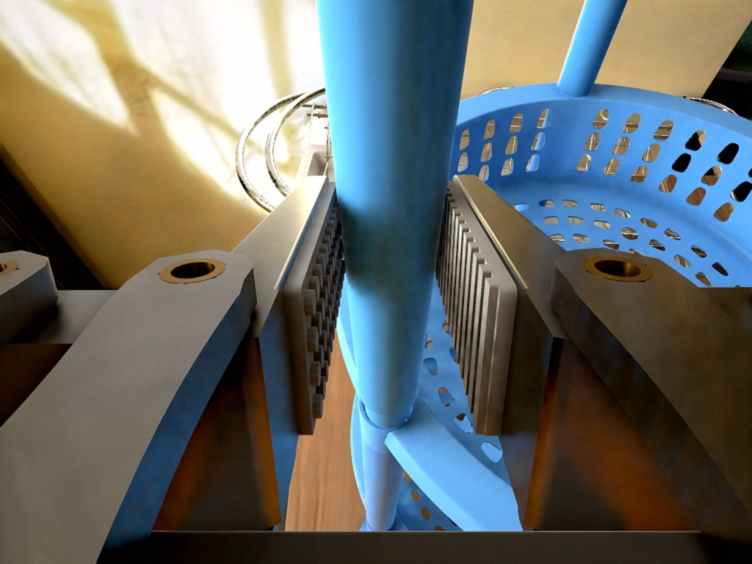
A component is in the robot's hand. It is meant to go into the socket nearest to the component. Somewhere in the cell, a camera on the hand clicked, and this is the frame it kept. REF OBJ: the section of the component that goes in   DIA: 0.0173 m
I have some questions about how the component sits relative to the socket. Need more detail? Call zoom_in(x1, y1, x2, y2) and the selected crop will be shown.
zoom_in(320, 350, 460, 490)
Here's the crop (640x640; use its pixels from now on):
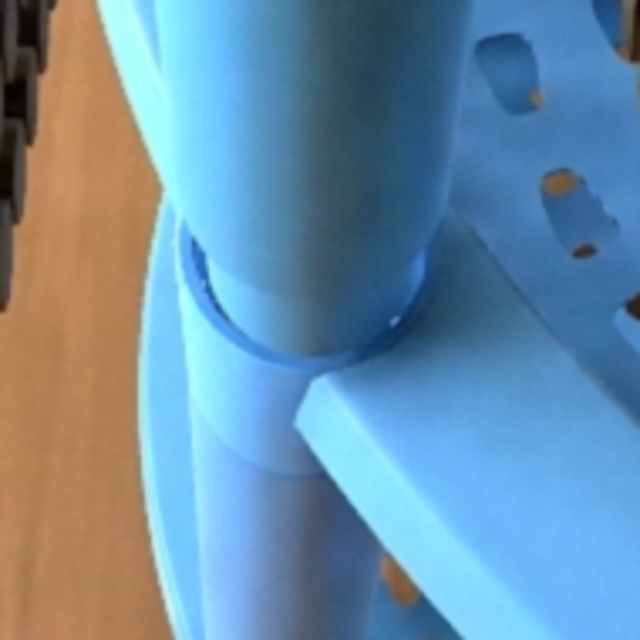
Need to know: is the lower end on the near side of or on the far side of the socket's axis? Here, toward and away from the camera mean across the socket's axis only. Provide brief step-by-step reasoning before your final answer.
Lower end at (310, 259), socket at (310, 239)
Gap along the axis ≈ 1.4 mm
Pushed straight in, it lands at (310, 265)
Its miss has a component of 25.6 px to the near side
Scale that way ≈ 11.38 px/mm
Offset = 25.6 / 11.38 = 2.2 mm
Answer: Near side
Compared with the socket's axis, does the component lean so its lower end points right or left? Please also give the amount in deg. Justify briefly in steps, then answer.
Lower end at (310, 259)
30 mm back along its center line: (313, 103)
If it were straight, that would be at (320, 103)
The difference has a component of 7.5 px left
At about 13.77 px/mm, that's 7.5 / 13.77 = 0.5 mm
Its tail end leans asin(0.5 / 30) = 1° that way, so its lower end points right
Answer: Right, 1 deg
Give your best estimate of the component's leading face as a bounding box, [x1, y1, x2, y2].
[208, 163, 413, 360]
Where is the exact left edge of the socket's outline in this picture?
(195, 231)
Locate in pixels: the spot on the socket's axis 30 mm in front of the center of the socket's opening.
(320, 83)
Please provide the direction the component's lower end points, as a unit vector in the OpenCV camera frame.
[0.01, 0.58, 0.81]
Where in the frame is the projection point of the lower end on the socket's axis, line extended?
(310, 233)
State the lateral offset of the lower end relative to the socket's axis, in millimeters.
2.3 mm
